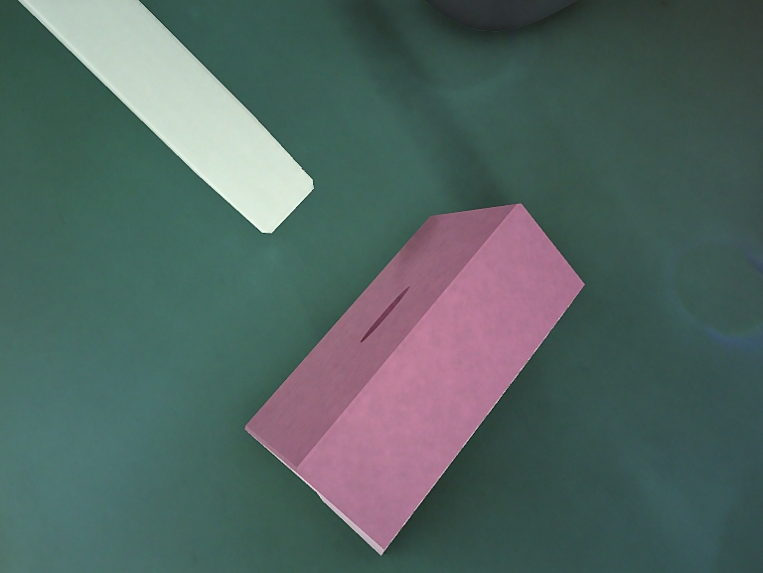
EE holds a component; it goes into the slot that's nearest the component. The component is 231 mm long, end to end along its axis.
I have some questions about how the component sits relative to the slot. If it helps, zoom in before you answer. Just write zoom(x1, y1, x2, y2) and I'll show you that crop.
zoom(10, 0, 480, 470)
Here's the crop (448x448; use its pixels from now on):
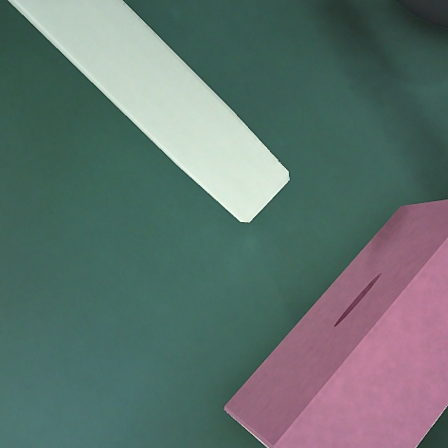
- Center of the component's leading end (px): [269, 201]
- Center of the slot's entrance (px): [358, 299]
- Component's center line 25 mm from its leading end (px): [188, 121]
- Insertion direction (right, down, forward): [0.64, 0.69, 0.33]
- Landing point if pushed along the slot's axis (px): [361, 298]
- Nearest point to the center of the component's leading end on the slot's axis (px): [266, 202]

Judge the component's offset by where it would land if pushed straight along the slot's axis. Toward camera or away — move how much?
1 mm away from the camera.

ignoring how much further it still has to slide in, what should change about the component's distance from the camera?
make it farther

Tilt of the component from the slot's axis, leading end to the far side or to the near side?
Near side

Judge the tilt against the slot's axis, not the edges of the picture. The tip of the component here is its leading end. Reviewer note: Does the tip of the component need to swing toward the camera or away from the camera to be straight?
The tip needs to swing 5.0° away from the camera.

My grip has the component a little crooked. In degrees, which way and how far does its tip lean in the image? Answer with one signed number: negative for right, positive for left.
-2.3°

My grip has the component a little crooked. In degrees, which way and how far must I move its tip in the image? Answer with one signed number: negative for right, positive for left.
2.3°
